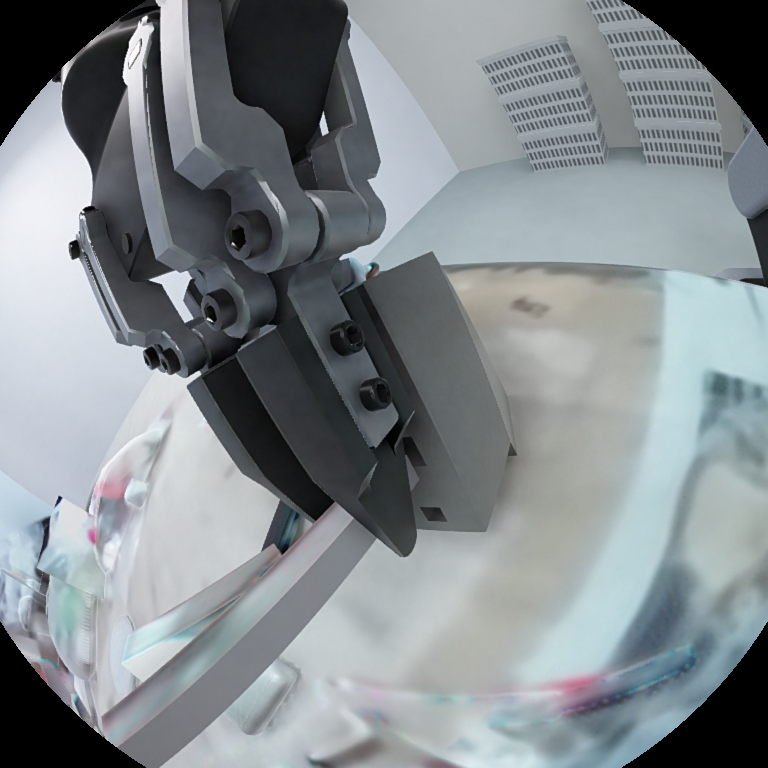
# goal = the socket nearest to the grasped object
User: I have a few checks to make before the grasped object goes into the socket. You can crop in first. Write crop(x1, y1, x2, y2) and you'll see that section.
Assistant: crop(270, 390, 480, 600)
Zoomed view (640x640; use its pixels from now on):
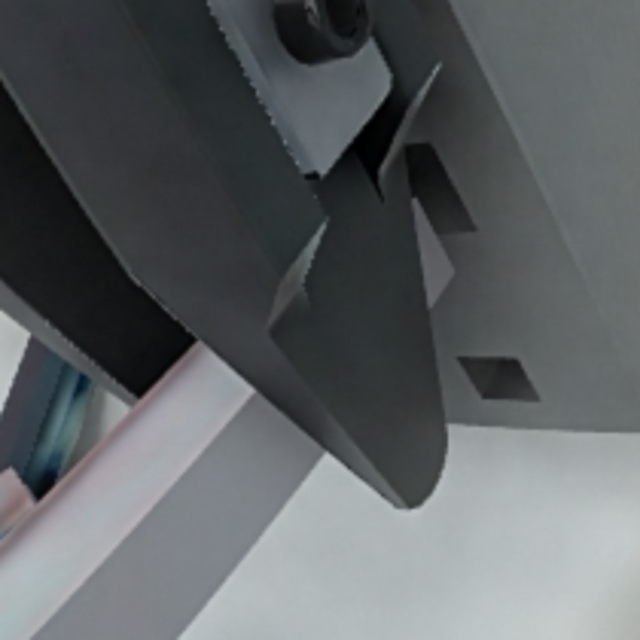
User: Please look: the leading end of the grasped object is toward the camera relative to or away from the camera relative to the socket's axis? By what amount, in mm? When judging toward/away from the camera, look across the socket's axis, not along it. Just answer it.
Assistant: 4.4 mm away
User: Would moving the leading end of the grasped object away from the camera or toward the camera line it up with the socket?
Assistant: toward
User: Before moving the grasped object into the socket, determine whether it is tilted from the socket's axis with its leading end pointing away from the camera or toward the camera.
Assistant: away
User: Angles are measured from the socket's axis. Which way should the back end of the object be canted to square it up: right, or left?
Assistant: It should be canted right.
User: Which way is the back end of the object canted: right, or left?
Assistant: It's canted left.
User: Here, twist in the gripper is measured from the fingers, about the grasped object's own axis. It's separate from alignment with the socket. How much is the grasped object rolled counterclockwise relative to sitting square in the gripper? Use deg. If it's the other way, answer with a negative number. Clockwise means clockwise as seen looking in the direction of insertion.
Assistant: 5
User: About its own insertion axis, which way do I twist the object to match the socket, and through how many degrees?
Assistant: Clockwise, through 4 degrees.
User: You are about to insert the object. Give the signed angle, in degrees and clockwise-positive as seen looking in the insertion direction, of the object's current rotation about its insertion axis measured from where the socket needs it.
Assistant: -4°
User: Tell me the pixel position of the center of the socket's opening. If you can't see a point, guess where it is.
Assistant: [390, 193]
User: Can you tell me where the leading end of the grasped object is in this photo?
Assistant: [386, 241]
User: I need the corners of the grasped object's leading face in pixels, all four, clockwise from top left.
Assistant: [319, 212], [417, 195], [456, 270], [358, 281]
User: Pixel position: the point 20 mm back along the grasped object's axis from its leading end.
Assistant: [263, 393]
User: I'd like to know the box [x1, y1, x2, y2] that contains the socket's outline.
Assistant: [305, 141, 478, 238]
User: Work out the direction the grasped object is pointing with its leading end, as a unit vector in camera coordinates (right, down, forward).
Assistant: [0.48, -0.39, 0.79]
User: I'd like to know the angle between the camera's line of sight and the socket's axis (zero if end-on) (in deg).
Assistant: 51
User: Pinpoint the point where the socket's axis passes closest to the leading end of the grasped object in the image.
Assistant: [384, 203]
